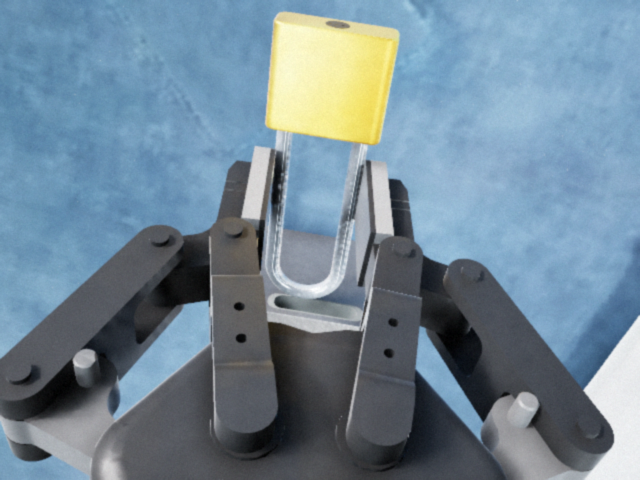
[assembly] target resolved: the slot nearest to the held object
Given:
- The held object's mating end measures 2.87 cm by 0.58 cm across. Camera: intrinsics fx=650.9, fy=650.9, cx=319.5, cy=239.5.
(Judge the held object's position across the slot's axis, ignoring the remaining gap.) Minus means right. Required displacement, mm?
-5.8 mm
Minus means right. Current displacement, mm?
5.8 mm
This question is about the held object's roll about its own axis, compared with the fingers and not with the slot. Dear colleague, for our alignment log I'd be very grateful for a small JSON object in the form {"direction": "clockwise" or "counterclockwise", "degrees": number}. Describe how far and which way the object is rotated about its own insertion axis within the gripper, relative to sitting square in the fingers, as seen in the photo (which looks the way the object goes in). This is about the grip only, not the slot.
{"direction": "clockwise", "degrees": 6}
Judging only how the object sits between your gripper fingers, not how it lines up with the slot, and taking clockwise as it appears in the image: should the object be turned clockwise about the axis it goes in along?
No
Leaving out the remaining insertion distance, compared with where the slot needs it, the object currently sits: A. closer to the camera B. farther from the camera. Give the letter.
B
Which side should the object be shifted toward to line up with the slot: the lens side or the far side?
the lens side
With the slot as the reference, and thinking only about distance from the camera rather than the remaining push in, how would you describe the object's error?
Further from the camera than the target
